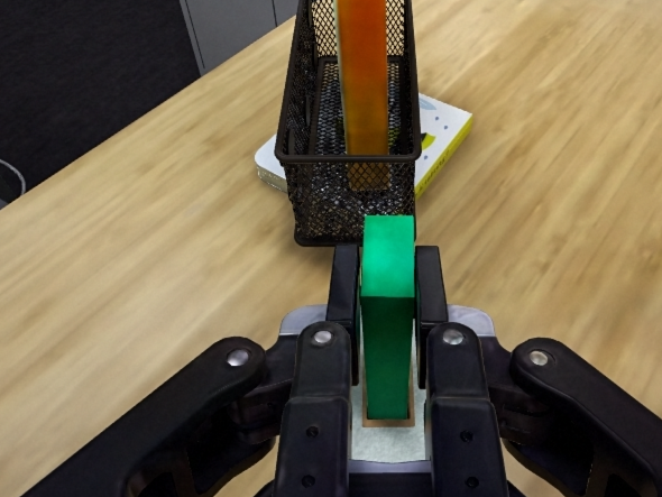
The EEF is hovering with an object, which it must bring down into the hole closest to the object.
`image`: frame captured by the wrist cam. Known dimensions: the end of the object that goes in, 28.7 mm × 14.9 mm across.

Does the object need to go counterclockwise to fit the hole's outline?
Yes
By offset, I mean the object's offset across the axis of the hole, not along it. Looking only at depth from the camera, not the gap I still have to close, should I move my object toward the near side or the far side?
Toward the far side.
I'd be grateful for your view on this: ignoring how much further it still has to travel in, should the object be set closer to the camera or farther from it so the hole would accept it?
farther
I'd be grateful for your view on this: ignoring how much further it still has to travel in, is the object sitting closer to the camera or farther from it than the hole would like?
closer
